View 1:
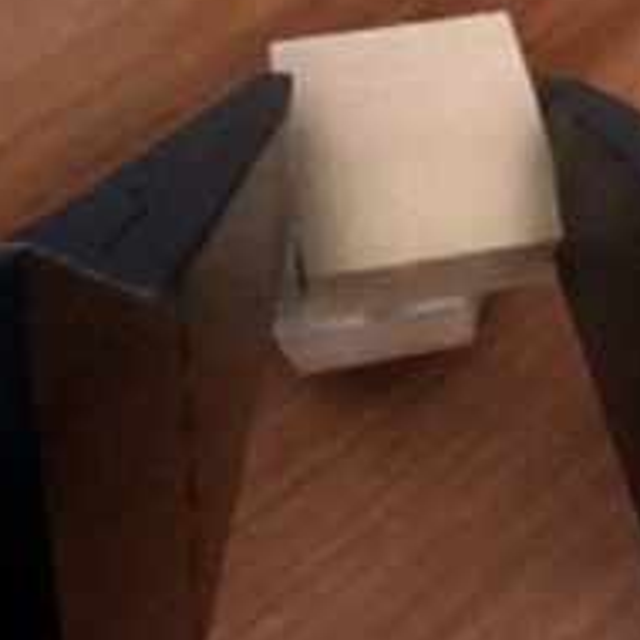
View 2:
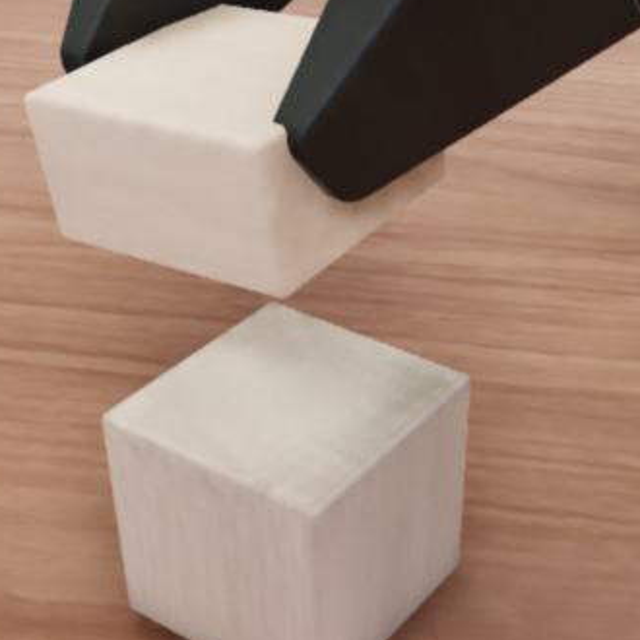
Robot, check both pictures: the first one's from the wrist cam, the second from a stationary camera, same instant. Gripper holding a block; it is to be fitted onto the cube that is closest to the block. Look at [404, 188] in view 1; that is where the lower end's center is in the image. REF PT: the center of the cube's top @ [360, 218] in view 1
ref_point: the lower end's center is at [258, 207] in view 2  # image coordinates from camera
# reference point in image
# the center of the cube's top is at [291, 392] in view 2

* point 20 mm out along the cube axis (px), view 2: [283, 229]
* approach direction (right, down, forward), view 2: [-0.04, 0.81, 0.59]

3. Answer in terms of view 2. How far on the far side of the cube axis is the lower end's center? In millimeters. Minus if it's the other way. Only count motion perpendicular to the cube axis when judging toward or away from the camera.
6.2

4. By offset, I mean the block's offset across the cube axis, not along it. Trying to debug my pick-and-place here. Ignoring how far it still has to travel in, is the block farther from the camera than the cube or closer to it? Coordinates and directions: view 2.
Farther
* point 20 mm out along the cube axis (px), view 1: [353, 169]
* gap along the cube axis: 19.3 mm

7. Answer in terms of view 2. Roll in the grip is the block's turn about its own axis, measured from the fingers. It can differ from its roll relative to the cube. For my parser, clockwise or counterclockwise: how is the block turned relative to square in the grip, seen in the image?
counterclockwise
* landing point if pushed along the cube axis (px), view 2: [268, 361]

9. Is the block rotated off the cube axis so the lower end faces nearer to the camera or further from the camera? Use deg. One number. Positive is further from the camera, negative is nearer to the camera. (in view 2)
-1

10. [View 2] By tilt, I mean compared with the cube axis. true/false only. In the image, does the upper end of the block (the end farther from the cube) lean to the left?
true

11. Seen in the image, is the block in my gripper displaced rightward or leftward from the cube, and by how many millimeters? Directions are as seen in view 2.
Leftward, 2.3 mm

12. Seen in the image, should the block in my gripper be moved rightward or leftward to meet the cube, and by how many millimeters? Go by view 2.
Rightward, 2.3 mm

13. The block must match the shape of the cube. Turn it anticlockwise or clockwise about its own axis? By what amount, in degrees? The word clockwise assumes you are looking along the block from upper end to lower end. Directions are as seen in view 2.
clockwise, 1°
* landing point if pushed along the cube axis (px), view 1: [405, 233]
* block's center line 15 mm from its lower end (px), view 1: [414, 134]
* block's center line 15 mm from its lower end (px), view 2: [234, 68]

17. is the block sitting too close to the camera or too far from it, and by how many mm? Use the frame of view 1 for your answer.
too close to the camera, 2.7 mm
